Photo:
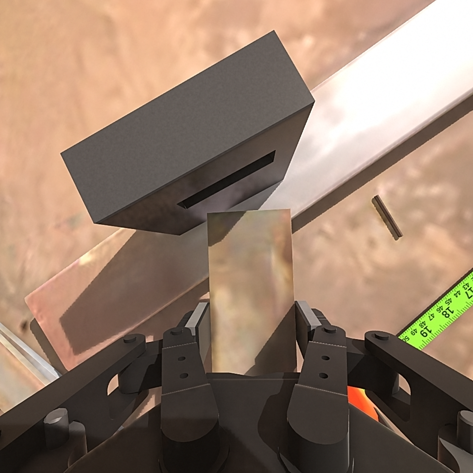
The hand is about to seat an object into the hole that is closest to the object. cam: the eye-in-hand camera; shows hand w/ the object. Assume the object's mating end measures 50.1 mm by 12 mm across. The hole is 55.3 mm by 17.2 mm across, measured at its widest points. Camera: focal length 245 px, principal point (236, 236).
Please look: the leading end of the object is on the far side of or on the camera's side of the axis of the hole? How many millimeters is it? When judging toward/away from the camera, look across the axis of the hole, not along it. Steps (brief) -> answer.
Leading end at (248, 211), hole at (227, 181)
Gap along the axis ≈ 15.6 mm
Pushed straight in, it lands at (236, 189)
Its miss has a component of 11.4 px away from the camera
Scale that way ≈ 0.46 px/mm
Offset = 11.4 / 0.46 = 24.8 mm
Answer: far side, 24.8 mm
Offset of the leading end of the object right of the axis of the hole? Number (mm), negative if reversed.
2.4
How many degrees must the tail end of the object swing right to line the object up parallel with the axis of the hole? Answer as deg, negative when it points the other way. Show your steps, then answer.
Leading end at (248, 211)
50 mm back along its center line: (252, 293)
If it were straight, that would be at (287, 284)
The difference has a component of 34.9 px left
At about 1.64 px/mm, that's 34.9 / 1.64 = 21.3 mm
Its tail end leans asin(21.3 / 50) = 25° that way, so its leading end points right
Answer: 25
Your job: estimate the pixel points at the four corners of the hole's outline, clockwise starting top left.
(176, 204), (275, 149), (273, 161), (186, 209)
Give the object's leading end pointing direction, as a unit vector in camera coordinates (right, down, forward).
[-0.05, -1.00, 0.03]
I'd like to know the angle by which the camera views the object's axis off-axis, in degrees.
83°
